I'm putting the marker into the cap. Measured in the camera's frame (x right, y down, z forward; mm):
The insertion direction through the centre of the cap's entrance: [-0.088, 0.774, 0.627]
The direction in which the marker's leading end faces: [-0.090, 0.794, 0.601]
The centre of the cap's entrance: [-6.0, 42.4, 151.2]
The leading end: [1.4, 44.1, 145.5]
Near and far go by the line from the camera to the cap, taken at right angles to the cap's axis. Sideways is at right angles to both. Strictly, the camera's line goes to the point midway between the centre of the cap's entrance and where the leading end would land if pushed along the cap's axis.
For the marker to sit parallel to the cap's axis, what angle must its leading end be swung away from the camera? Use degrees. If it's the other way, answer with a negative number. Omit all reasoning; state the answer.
2
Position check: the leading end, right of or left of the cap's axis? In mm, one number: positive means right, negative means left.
7.7
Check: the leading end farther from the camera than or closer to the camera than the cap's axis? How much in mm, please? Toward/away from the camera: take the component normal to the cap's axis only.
closer, 4.8 mm
